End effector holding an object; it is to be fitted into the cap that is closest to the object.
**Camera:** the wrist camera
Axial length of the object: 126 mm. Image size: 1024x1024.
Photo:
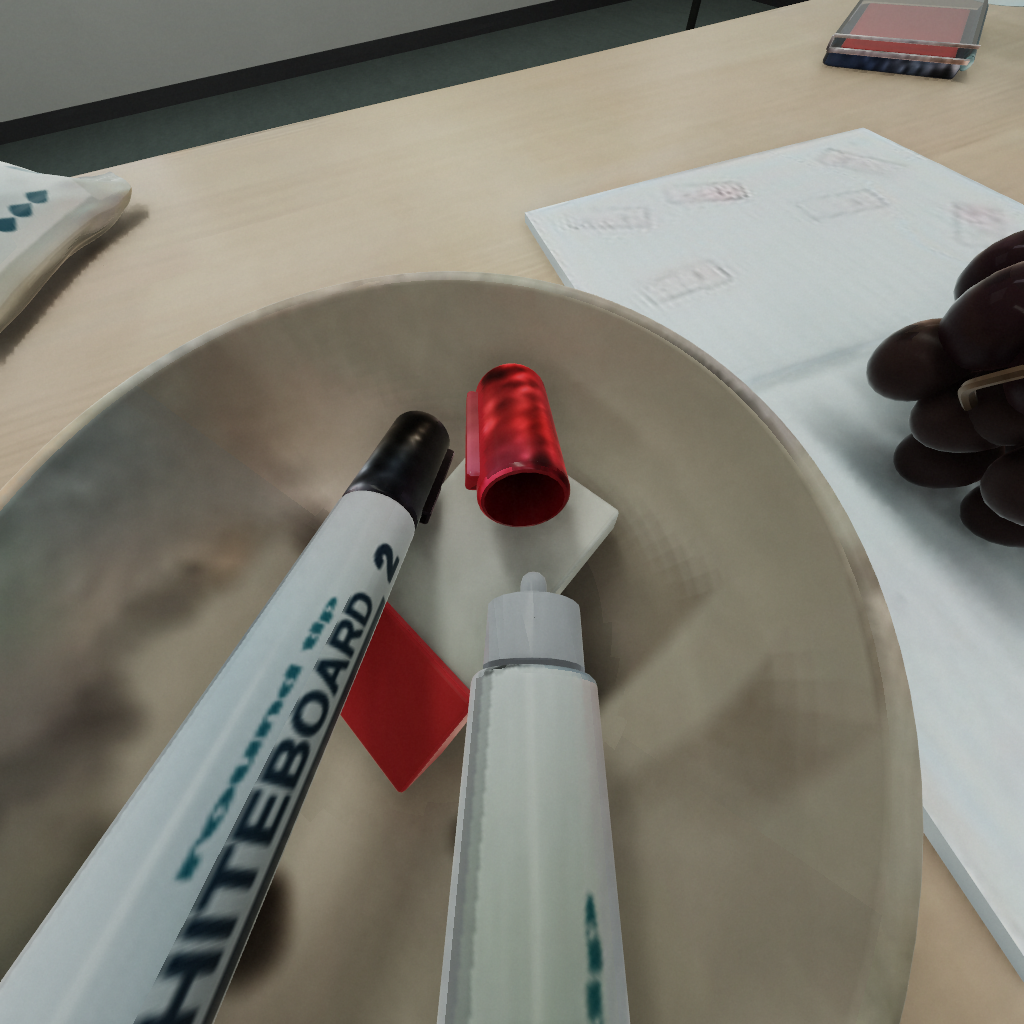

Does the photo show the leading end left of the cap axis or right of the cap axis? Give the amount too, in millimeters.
0 mm

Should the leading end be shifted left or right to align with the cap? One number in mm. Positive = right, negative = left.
0

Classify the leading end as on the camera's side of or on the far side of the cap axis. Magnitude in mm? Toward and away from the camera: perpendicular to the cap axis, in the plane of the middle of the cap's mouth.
Camera's side, 1 mm

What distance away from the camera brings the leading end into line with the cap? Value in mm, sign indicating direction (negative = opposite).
1

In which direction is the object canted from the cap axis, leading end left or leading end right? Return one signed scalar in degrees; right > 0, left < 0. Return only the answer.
7.0

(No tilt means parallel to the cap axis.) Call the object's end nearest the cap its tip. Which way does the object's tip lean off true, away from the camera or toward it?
Toward
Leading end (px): (533, 572)
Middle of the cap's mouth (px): (524, 501)
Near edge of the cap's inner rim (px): (520, 472)
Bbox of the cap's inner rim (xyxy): [484, 472, 564, 525]
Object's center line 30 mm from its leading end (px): (532, 911)
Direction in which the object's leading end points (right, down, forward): [0.04, -0.80, 0.59]
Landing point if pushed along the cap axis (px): (523, 499)
